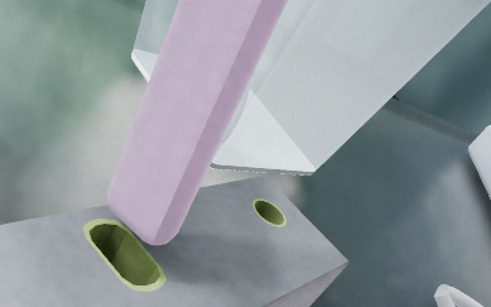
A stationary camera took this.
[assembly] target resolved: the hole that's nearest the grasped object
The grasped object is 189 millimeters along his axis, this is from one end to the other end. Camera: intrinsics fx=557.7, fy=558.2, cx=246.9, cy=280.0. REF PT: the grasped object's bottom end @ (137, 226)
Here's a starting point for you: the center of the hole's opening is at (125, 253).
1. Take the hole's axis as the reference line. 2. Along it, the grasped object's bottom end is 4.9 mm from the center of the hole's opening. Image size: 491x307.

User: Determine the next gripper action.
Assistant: Swing the grasped object's top 6° right and 5° toward the camera, pivoting on its leading end. Move the grasped object 2.7 mm toward the camera. Then guide it straight in.
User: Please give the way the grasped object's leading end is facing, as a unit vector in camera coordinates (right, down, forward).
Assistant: [-0.43, 0.74, 0.51]
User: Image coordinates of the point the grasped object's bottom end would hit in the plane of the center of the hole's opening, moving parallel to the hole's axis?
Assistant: (127, 244)
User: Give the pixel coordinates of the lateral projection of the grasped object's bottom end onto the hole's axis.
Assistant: (135, 235)
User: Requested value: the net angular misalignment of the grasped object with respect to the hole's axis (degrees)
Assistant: 8°
